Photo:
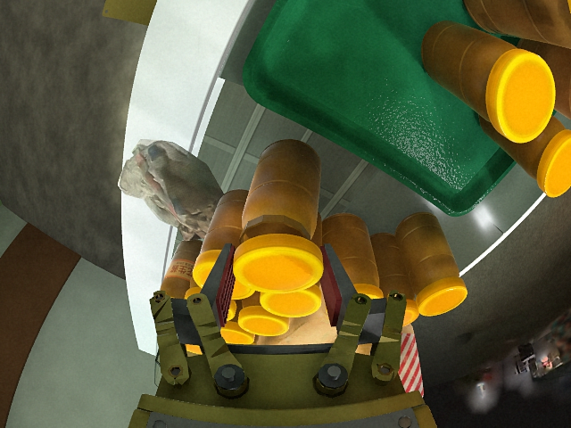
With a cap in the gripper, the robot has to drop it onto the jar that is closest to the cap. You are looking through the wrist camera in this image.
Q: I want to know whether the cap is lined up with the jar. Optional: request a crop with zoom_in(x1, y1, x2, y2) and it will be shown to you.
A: zoom_in(210, 190, 350, 330)
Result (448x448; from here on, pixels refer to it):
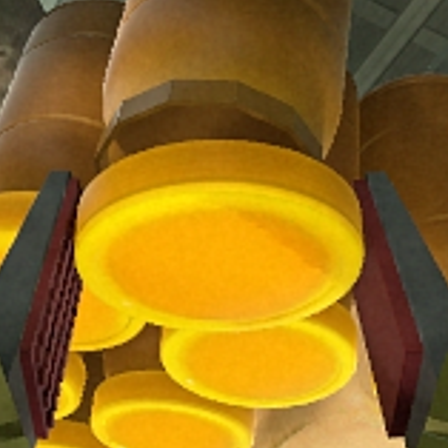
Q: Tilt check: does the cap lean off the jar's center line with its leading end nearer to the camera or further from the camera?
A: Nearer
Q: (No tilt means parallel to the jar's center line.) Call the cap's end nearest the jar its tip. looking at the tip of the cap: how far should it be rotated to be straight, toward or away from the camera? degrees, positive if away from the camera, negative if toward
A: +6°
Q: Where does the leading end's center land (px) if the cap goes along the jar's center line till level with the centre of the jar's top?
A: (225, 172)
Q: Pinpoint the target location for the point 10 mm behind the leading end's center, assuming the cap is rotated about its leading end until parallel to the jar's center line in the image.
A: (214, 266)
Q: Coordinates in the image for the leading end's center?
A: (219, 228)
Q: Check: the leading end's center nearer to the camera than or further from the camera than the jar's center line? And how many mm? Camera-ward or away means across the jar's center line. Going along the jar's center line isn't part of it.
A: 4.9 mm nearer
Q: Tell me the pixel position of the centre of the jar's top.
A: (207, 185)
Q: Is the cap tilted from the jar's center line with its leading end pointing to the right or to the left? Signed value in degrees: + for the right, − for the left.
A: -5
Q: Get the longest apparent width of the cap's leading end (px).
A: 284
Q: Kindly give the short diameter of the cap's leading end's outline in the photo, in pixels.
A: 153
